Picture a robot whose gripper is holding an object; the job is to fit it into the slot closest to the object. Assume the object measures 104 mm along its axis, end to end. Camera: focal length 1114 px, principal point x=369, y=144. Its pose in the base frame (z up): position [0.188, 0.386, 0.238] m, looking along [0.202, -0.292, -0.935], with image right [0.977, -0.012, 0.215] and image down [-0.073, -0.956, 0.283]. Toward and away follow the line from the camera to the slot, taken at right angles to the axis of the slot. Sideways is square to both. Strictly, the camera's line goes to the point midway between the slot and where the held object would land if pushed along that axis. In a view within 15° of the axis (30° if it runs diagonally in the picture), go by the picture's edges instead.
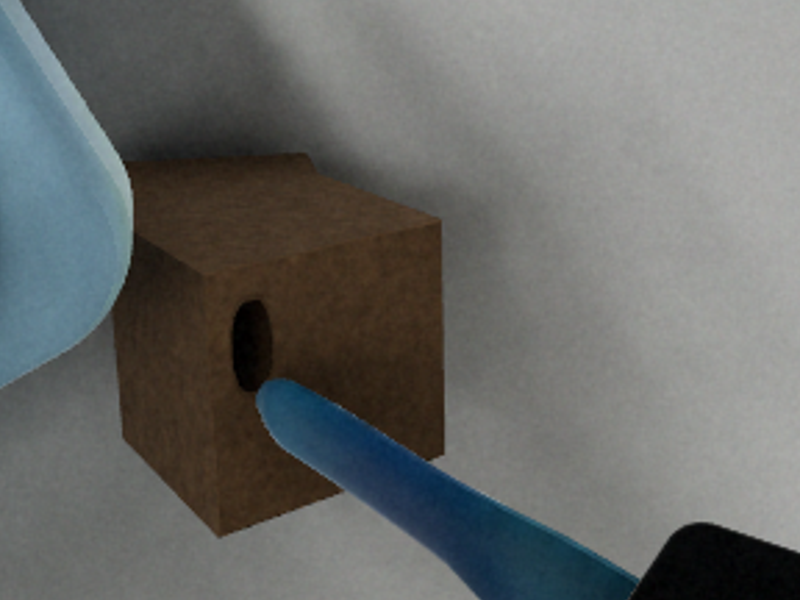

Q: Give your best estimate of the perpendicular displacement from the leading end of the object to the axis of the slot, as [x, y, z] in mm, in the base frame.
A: [2.2, 5.8, -1.3]

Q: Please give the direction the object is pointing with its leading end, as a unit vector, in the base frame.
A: [-0.43, -0.06, -0.90]

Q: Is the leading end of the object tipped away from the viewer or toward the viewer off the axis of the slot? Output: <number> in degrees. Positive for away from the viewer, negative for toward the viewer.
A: -3

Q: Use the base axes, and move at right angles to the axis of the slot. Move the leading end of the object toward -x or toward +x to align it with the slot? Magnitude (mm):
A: 2.2 mm +x

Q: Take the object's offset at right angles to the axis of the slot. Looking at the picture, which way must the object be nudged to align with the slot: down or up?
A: Up

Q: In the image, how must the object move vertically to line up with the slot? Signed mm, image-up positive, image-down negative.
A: +5.8 mm

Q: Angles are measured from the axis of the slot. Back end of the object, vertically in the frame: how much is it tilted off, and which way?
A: 3°, up

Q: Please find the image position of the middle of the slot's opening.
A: x=252, y=346

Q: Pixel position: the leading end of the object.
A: x=261, y=398

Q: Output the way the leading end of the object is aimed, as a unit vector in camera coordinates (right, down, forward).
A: [-0.61, -0.17, 0.78]

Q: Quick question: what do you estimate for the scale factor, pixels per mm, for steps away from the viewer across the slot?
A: 5.0

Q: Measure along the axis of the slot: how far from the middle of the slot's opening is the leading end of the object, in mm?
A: 7.0 mm

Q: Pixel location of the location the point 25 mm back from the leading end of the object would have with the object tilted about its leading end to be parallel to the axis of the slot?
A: x=345, y=461

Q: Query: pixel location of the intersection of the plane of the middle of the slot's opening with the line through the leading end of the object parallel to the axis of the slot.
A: x=241, y=383

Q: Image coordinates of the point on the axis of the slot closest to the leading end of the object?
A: x=272, y=360
